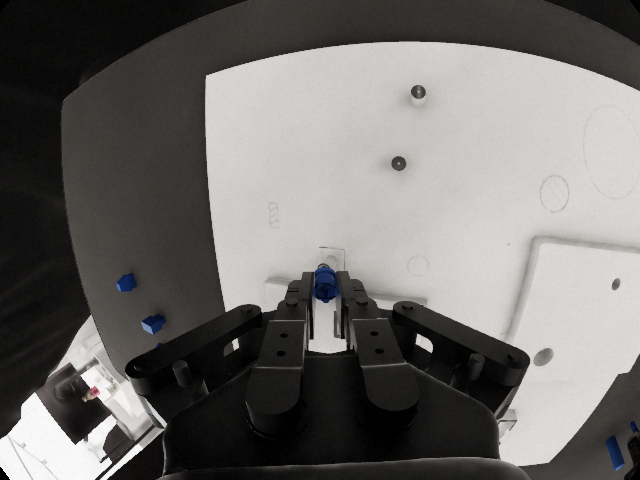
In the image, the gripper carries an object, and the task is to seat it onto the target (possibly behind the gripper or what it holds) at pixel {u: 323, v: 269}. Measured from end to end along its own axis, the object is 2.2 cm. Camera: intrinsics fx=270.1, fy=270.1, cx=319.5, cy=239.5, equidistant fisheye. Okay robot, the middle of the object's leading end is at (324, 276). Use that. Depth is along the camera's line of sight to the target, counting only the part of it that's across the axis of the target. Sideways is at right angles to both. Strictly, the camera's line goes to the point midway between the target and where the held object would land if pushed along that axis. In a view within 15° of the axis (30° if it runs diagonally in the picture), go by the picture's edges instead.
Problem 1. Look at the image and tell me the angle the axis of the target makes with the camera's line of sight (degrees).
30
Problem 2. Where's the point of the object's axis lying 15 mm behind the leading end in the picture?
(325, 292)
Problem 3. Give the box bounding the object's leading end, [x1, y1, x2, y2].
[312, 266, 336, 285]
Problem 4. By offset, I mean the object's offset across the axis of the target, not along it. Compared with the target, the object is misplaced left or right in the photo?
Right
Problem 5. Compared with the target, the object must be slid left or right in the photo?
Left
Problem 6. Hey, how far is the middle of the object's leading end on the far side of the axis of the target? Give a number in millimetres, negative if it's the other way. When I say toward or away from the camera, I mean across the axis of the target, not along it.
1
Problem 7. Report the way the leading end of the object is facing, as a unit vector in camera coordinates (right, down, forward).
[-0.01, -0.48, 0.88]
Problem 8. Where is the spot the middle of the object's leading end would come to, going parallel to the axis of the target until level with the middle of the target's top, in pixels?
(326, 273)
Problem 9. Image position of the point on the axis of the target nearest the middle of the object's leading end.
(321, 272)
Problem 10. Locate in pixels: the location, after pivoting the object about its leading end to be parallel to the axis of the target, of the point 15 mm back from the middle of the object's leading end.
(315, 287)
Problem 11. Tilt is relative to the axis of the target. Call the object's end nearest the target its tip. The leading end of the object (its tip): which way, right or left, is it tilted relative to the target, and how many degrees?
Left, 23°
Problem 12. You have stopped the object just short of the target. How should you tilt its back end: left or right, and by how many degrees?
Left, 23°
